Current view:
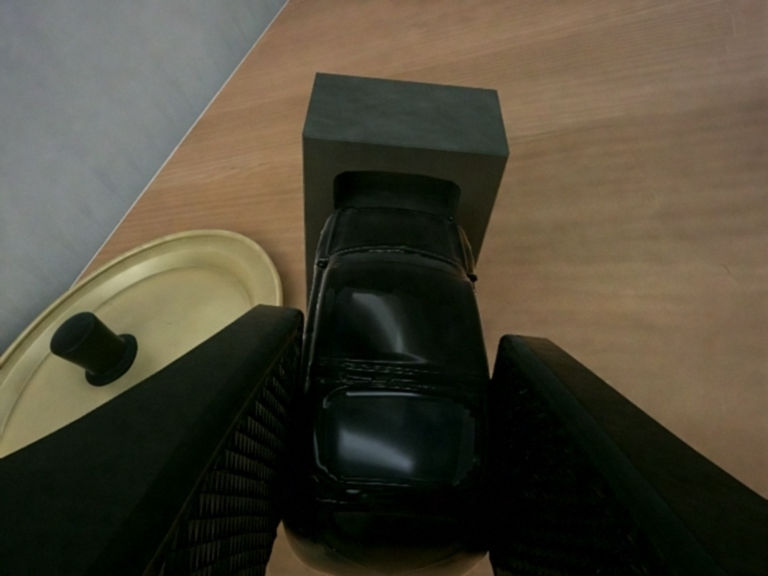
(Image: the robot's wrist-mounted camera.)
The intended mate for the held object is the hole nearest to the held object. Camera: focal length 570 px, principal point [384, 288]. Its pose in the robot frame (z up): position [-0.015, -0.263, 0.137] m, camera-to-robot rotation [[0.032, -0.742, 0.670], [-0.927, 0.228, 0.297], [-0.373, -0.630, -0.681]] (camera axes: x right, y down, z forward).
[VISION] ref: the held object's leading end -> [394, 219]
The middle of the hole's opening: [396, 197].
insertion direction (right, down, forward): [0.03, -0.74, 0.67]
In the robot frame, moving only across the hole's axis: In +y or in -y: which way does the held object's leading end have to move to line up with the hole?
+y
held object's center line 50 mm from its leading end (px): [390, 433]
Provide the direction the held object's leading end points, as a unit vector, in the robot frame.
[1.00, 0.04, -0.09]
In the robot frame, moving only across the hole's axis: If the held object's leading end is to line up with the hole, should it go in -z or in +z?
-z
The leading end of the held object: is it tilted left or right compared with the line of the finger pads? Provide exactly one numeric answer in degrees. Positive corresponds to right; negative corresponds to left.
-1
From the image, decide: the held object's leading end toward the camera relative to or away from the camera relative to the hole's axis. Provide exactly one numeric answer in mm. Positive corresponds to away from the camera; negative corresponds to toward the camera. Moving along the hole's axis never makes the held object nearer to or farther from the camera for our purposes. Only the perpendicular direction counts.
-5.2
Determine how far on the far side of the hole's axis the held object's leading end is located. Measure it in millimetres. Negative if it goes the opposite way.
-5.2
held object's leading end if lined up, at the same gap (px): [395, 238]
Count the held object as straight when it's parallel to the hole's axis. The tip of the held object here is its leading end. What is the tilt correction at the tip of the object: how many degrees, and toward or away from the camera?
5° toward the camera
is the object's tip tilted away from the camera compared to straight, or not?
yes
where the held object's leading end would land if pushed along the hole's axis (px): [395, 178]
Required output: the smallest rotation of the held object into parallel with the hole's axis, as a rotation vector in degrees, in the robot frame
[0, -5, -2]
